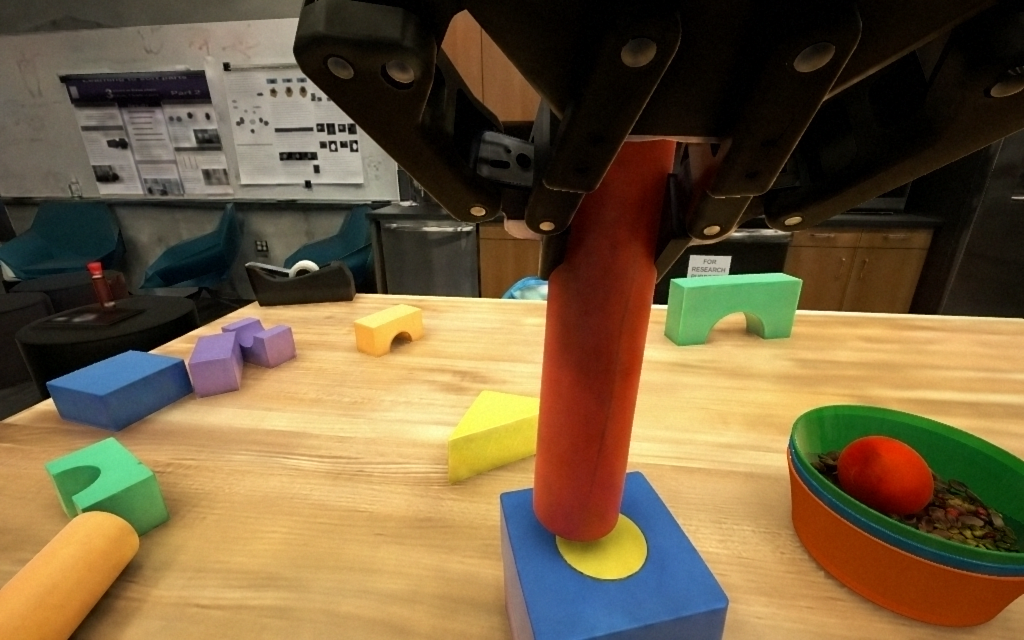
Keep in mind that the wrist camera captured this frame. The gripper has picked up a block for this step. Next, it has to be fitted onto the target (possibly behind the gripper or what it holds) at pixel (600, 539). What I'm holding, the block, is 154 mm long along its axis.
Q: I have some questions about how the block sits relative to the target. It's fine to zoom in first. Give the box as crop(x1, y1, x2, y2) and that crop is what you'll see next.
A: crop(380, 120, 900, 640)
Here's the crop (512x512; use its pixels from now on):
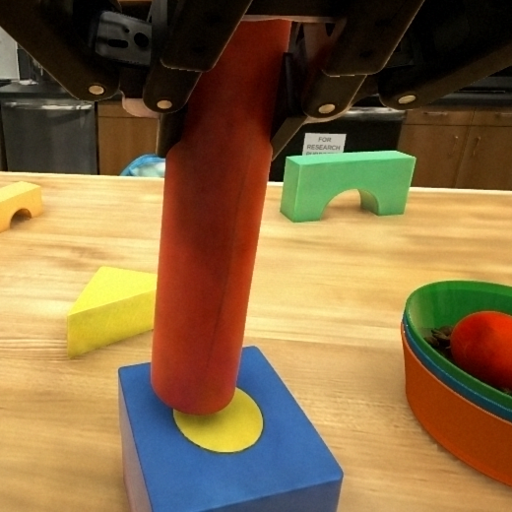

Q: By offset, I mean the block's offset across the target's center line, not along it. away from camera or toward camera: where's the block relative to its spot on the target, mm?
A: away from camera, 5.5 mm

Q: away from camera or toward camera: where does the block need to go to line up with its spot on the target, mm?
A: toward camera, 5.5 mm

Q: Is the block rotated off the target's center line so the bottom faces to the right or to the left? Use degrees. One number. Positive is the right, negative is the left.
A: -3.2

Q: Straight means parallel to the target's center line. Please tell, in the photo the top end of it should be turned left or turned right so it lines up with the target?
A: left

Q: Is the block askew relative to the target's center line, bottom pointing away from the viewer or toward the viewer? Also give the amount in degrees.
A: 1.4° away

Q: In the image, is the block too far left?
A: Yes
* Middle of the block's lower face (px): (192, 381)
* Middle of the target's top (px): (217, 412)
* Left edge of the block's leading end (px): (150, 374)
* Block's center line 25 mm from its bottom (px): (197, 336)
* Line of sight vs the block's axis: 45.3°
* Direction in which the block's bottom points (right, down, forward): [-0.04, 0.92, 0.39]
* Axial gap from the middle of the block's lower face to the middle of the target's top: 10.2 mm
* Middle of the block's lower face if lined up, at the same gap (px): (218, 394)
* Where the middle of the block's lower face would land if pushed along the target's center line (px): (191, 399)
